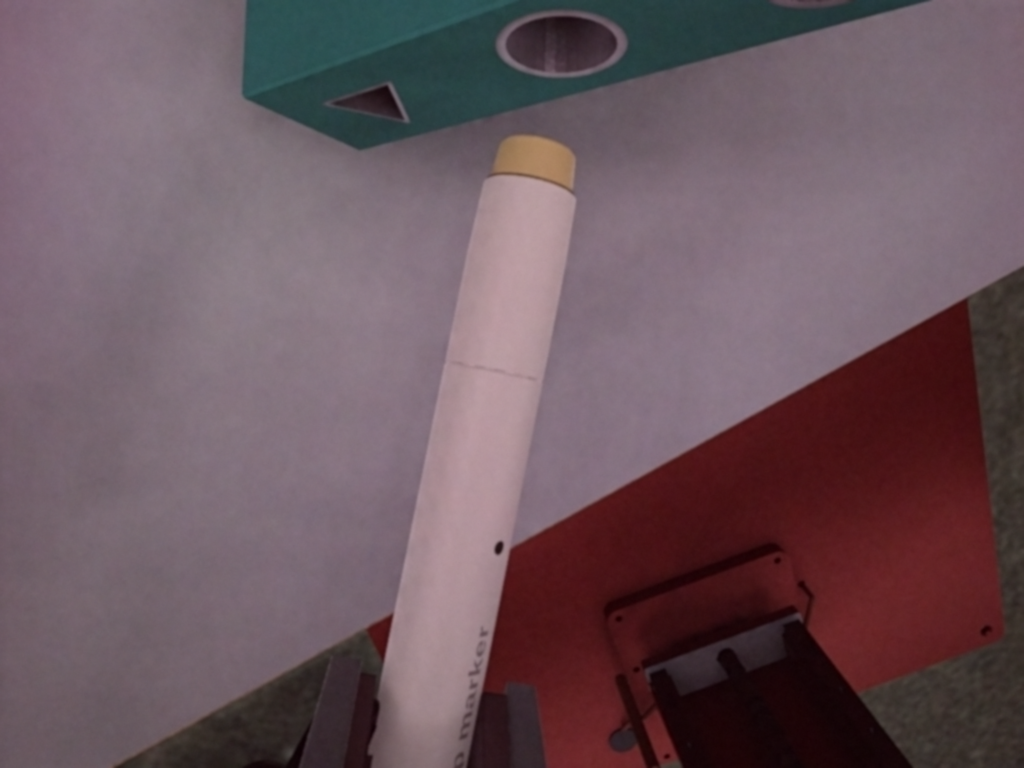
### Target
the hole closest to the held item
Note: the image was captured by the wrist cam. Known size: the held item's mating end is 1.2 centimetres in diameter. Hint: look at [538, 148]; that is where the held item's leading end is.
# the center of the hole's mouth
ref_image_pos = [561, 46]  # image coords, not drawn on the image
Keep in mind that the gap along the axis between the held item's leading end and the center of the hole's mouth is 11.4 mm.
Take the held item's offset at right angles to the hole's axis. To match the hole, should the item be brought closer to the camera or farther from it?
Closer
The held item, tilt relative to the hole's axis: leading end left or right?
Right
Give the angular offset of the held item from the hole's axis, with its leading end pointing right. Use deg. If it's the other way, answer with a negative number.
10
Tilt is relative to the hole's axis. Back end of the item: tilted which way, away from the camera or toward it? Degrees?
Away from the camera, 2°
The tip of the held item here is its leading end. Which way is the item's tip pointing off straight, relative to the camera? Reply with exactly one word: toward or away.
toward
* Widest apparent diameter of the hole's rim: 112 px
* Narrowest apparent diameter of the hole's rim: 57 px
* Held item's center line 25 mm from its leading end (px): [498, 347]
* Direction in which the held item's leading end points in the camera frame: [0.19, -0.98, 0.02]
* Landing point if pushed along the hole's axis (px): [540, 58]
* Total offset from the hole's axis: 0.39 cm
